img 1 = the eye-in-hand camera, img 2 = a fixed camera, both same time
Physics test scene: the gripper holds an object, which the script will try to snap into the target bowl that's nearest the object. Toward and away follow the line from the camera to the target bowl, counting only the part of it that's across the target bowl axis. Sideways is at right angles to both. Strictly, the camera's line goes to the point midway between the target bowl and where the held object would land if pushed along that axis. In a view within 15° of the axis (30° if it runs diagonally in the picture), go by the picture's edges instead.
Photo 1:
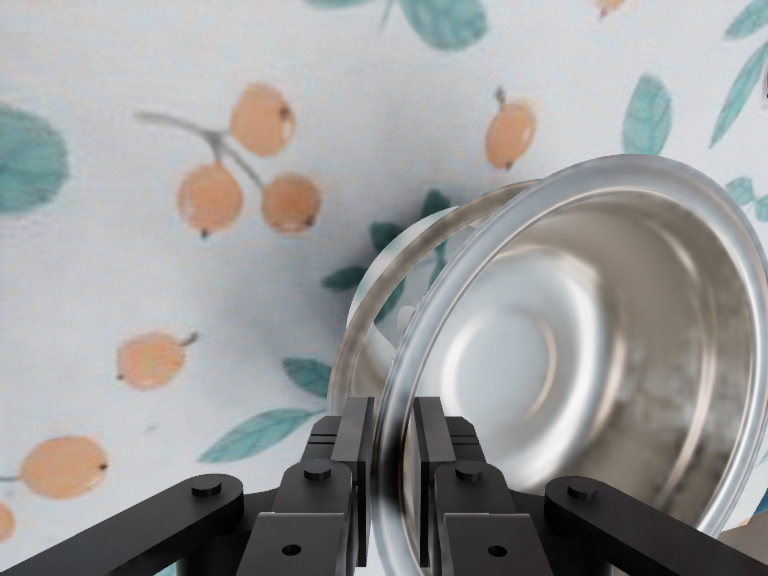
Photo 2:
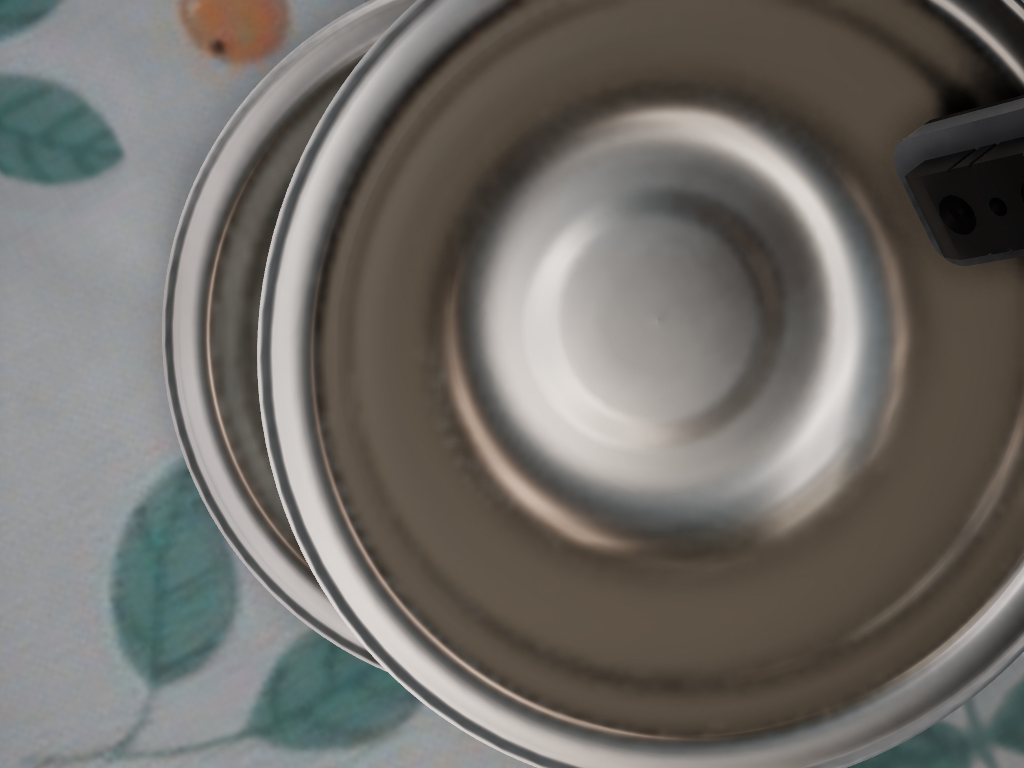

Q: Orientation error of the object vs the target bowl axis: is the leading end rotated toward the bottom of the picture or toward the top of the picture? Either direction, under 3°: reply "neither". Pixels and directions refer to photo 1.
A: Down
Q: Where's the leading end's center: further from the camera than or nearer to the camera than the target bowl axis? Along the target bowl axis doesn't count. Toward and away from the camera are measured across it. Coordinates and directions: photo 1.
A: Nearer
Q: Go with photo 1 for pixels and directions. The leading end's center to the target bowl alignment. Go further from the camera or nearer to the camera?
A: Further
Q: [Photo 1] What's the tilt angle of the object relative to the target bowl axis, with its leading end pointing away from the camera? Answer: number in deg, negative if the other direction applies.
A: +12
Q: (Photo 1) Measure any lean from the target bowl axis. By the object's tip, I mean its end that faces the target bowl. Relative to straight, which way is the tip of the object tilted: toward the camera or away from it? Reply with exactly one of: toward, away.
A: away
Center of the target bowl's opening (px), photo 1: (502, 359)
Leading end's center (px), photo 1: (500, 371)
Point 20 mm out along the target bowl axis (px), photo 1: (538, 392)
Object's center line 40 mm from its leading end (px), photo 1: (595, 419)
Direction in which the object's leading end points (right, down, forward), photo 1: [-0.45, -0.19, 0.87]
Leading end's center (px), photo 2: (655, 318)
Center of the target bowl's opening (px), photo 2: (533, 325)
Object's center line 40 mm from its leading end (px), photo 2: (713, 351)
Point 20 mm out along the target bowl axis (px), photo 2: (533, 312)
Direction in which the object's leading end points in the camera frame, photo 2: [-0.14, -0.16, 0.98]
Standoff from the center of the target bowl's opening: 19.1 mm
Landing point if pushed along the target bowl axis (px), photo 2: (649, 330)
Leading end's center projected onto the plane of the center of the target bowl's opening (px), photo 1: (466, 339)
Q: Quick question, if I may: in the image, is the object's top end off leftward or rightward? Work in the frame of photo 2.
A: It is off 9° rightward.
